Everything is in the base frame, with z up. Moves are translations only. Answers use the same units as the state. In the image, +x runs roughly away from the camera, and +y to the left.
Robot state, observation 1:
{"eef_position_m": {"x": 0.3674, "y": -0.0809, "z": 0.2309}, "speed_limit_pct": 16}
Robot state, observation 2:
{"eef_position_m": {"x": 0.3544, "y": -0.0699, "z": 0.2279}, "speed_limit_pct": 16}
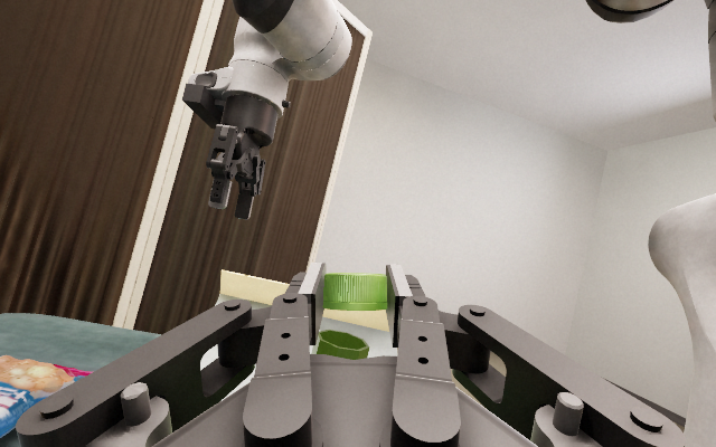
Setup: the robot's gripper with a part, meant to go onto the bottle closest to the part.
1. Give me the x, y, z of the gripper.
{"x": 0.3544, "y": -0.0699, "z": 0.2279}
